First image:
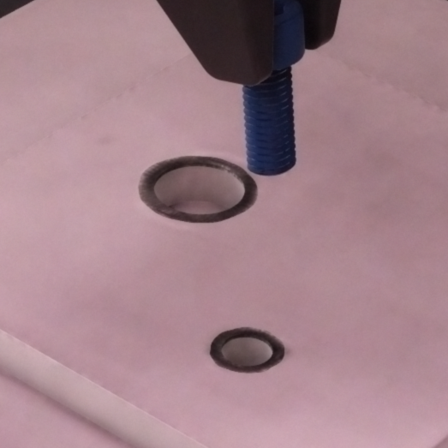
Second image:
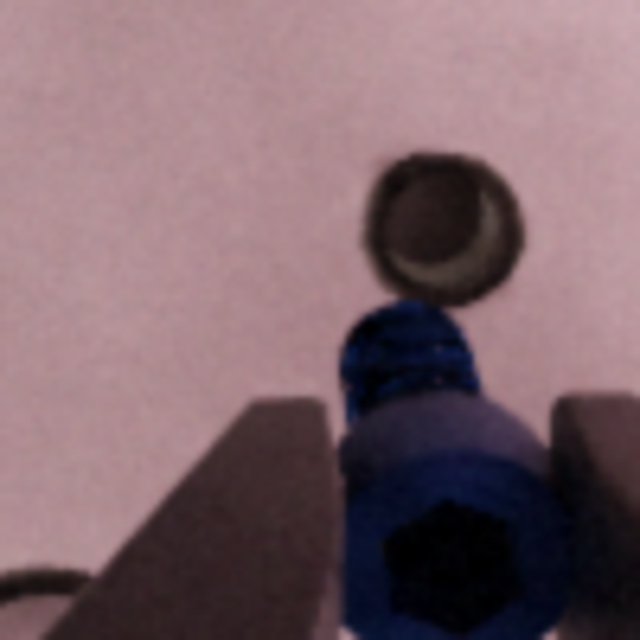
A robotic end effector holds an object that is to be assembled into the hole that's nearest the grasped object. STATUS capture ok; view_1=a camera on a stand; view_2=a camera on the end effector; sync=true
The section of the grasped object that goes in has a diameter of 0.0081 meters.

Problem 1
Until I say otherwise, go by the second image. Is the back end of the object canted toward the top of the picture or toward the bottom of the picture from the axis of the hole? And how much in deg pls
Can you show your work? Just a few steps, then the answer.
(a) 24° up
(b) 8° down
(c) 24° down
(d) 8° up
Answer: Leading end at (404, 359)
20 mm back along its center line: (436, 498)
If it were straight, that would be at (441, 449)
The difference has a component of 50.3 px toward the bottom of the picture
At about 18.2 px/mm, that's 50.3 / 18.2 = 2.8 mm
Its back end leans asin(2.8 / 20) = 8° that way, so its leading end points toward the top of the picture
Answer: b
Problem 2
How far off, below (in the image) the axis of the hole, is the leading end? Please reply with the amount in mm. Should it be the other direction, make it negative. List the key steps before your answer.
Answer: Leading end at (404, 359), hole at (441, 231)
Gap along the axis ≈ 34.2 mm
Pushed straight in, it lands at (360, 255)
Its miss has a component of 24.8 px toward the bottom of the picture
Scale that way ≈ 12.59 px/mm
Offset = 24.8 / 12.59 = 2.0 mm
Answer: 2.0
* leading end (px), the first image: (271, 165)
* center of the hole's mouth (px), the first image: (247, 349)
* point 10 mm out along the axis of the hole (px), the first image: (249, 303)
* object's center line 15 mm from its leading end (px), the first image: (267, 83)
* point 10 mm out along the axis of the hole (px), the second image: (457, 255)
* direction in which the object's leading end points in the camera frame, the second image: [0.02, -0.34, 0.94]
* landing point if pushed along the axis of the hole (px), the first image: (261, 329)
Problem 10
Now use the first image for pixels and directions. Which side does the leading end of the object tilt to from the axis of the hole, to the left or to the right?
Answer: right
